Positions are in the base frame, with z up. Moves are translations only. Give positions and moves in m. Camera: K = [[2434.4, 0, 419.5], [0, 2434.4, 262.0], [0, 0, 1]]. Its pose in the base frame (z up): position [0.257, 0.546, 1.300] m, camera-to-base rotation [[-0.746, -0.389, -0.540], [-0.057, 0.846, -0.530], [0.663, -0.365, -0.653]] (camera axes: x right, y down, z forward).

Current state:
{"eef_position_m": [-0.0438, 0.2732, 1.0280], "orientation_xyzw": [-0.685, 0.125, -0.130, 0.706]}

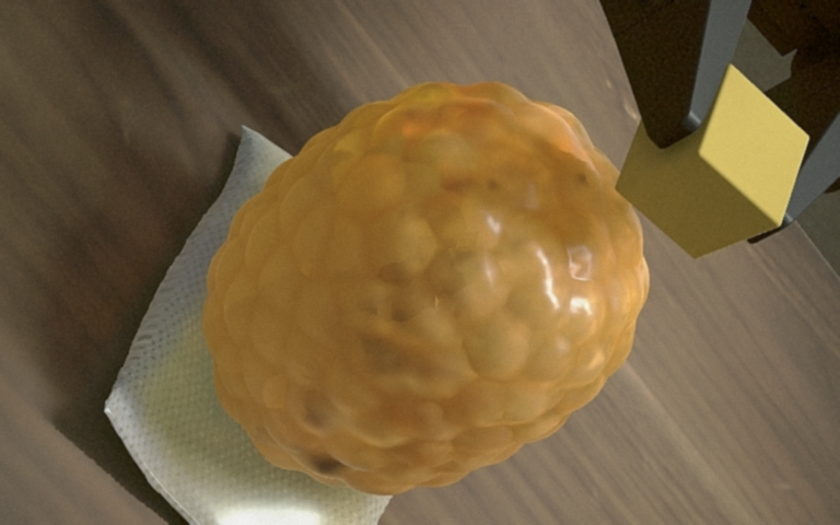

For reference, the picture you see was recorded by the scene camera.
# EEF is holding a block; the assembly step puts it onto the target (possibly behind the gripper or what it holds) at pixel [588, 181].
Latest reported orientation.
[-0.685, 0.125, -0.130, 0.706]
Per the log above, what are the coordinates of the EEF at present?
[-0.0438, 0.2732, 1.0280]
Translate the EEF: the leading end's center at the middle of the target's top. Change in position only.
[0.0047, -0.0064, -0.0192]
